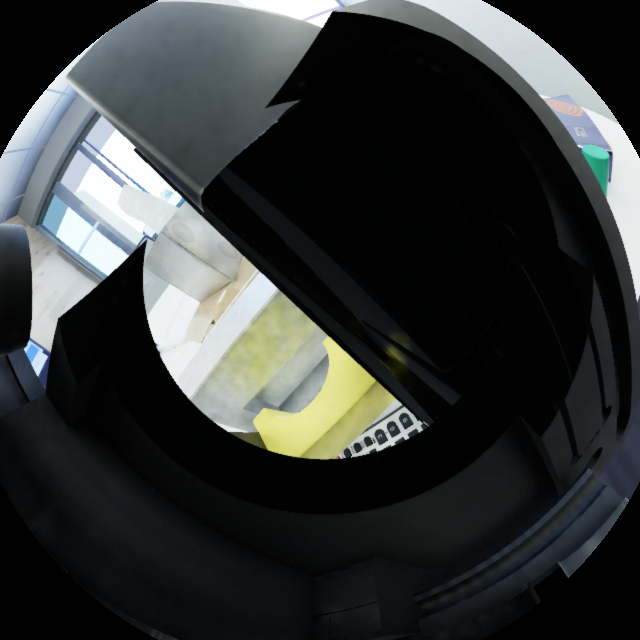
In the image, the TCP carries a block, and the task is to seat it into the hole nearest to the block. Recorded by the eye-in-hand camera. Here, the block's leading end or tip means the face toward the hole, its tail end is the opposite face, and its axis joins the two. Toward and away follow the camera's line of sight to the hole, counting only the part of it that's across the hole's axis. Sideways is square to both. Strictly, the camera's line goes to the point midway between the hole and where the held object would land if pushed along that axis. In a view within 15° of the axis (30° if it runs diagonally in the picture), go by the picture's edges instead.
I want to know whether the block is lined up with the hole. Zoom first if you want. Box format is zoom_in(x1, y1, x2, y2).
zoom_in(220, 260, 420, 460)
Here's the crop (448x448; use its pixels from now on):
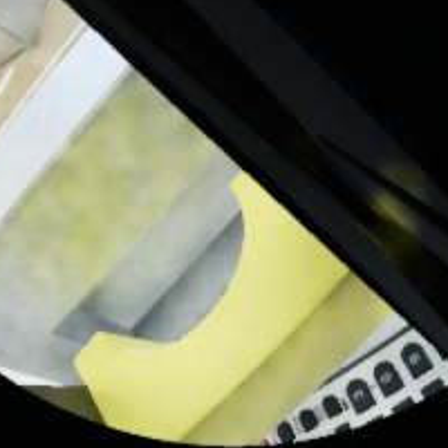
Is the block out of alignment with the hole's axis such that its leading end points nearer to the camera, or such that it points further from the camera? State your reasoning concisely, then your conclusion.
If it were straight, the block would be seen about 51° from end-on
It's seen about 56° from end-on
Its tail end leans 56 - 51 = 5° further from the camera, so its leading end points nearer to the camera
Answer: Nearer
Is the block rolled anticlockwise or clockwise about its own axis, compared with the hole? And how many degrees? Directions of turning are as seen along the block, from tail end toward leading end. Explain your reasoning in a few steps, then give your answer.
Across its leading end, its midline runs from (121, 367) to (298, 170)
Matched to the hole, that would run from (115, 365) to (303, 173)
So it's rolled about 4° anticlockwise
Answer: 4° anticlockwise
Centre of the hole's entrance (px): (191, 257)
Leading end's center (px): (204, 277)
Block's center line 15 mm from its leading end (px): (242, 329)
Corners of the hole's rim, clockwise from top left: (246, 112), (321, 183), (150, 365), (50, 333)
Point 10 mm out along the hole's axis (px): (213, 287)
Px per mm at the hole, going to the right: 4.6
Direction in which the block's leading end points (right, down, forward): [-0.51, -0.52, 0.69]
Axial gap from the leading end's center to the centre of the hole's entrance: 6.5 mm
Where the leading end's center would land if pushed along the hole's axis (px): (190, 258)
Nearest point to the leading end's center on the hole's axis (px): (205, 276)
